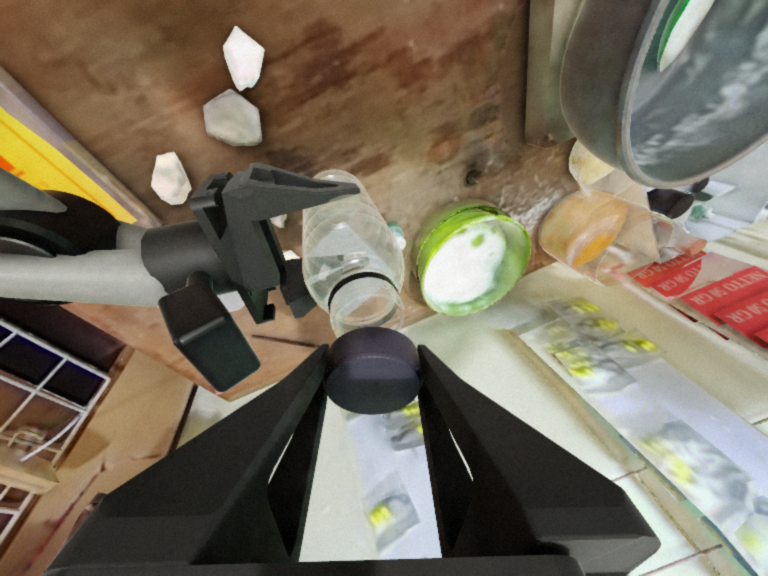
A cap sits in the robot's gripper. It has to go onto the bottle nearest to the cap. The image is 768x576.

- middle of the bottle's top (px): x=369, y=322
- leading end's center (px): x=373, y=360
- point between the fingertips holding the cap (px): x=373, y=355
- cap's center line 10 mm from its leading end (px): x=373, y=380
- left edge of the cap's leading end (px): x=329, y=365
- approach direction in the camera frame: [-0.23, -0.59, 0.77]
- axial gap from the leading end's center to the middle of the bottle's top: 22.6 mm
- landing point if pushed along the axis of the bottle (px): x=364, y=323
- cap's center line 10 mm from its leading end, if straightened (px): x=378, y=380
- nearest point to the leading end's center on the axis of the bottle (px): x=380, y=359
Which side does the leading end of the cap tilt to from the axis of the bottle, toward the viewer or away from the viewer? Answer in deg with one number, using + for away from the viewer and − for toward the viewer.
5
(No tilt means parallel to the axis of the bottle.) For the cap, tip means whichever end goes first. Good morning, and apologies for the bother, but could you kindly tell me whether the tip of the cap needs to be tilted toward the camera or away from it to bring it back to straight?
Toward
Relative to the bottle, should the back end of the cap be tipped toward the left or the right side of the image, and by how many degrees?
Toward the right side, 11 degrees
